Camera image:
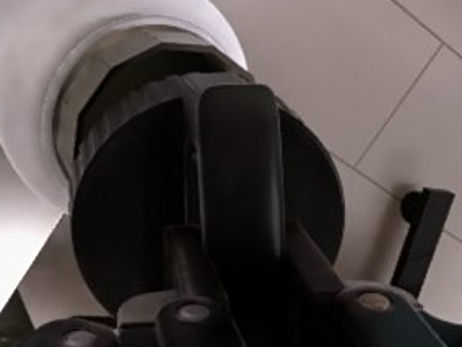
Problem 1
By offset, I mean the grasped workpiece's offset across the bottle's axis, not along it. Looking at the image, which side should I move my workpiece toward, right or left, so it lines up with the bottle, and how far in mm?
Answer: Right, 3.0 mm
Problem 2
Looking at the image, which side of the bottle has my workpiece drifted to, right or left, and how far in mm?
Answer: Left, 3.0 mm
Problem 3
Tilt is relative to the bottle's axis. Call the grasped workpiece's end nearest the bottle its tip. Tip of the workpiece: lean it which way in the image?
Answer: Left
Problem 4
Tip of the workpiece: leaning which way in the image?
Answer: Right
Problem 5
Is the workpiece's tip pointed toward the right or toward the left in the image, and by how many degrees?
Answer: Toward the right, 13.6°
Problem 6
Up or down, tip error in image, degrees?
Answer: Down 3.0°
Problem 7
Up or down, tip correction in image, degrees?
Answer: Up 3.0°
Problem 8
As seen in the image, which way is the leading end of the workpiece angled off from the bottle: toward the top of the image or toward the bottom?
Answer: bottom
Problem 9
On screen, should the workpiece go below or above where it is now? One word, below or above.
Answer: above
